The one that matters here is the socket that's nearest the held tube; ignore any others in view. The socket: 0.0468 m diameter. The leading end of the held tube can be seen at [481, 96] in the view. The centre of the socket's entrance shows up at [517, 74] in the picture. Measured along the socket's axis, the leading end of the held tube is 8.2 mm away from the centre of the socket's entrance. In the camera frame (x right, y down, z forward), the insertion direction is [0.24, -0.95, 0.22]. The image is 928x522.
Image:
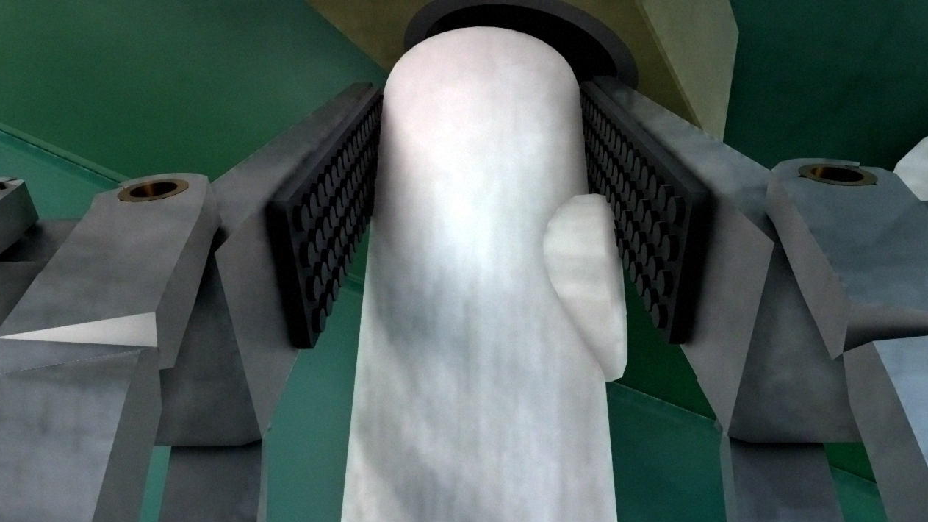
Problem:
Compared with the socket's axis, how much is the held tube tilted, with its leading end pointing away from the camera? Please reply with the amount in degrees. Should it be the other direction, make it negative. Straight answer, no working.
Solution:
12
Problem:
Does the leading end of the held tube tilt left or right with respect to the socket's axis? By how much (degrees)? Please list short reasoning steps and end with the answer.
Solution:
Leading end at [481, 96]
50 mm back along its center line: [479, 295]
If it were straight, that would be at [427, 301]
The difference has a component of 48.1 px right
At about 4.86 px/mm, that's 48.1 / 4.86 = 9.9 mm
Its back end leans asin(9.9 / 50) = 11° that way, so its leading end points left
So: 11° left
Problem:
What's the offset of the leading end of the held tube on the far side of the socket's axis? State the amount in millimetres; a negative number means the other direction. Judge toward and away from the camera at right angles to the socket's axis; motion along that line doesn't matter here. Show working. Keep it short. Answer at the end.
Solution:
Leading end at [481, 96], socket at [517, 74]
Gap along the axis ≈ 8.2 mm
Pushed straight in, it lands at [489, 65]
Its miss has a component of 0.8 px toward the camera
Scale that way ≈ 2.39 px/mm
Offset = 0.8 / 2.39 = 0.3 mm
So: -0.3
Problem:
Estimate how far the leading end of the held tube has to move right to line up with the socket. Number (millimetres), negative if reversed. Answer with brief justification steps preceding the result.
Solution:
Leading end at [481, 96], socket at [517, 74]
Gap along the axis ≈ 8.2 mm
Pushed straight in, it lands at [489, 65]
Its miss has a component of 29.4 px left
Scale that way ≈ 4.21 px/mm
Offset = 29.4 / 4.21 = 7.0 mm
So: 7.0
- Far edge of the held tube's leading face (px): [472, 151]
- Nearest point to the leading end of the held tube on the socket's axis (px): [509, 104]
